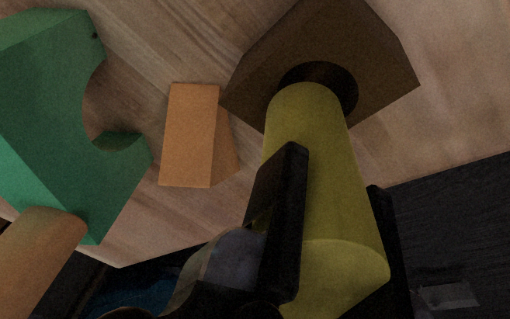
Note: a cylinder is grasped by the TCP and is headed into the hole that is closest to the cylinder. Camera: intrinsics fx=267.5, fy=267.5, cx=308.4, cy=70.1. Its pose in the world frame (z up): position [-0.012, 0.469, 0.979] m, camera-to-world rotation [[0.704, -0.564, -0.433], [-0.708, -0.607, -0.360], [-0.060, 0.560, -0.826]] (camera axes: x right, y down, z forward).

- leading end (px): (304, 114)
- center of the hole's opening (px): (317, 95)
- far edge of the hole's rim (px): (315, 125)
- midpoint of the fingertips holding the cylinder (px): (325, 176)
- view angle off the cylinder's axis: 35 deg
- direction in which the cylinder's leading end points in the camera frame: [-0.06, -0.43, 0.90]
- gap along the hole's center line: 5.3 mm
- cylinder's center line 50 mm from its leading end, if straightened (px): (293, 212)
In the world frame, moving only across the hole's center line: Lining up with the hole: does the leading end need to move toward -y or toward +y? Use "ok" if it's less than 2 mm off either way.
ok
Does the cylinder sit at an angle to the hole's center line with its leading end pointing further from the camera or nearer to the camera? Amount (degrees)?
further, 9 deg
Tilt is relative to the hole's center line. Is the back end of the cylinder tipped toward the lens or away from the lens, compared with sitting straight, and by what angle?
Toward the lens, 9°
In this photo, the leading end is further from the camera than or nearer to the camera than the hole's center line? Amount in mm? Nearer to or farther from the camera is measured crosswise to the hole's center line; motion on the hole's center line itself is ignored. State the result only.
further, 8.7 mm
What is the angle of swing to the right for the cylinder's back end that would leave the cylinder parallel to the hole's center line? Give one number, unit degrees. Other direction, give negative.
-7
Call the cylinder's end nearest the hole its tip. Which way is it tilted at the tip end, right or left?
left
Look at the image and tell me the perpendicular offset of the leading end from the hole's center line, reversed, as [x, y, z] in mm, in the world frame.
[10.6, 1.1, 0.0]
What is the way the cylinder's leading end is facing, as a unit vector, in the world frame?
[-0.19, -0.02, -0.98]
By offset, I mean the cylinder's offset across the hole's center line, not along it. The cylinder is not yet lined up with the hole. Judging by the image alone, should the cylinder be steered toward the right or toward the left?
Toward the right
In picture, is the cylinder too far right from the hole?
No
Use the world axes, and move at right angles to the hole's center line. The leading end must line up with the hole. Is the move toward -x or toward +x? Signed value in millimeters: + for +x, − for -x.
10.6
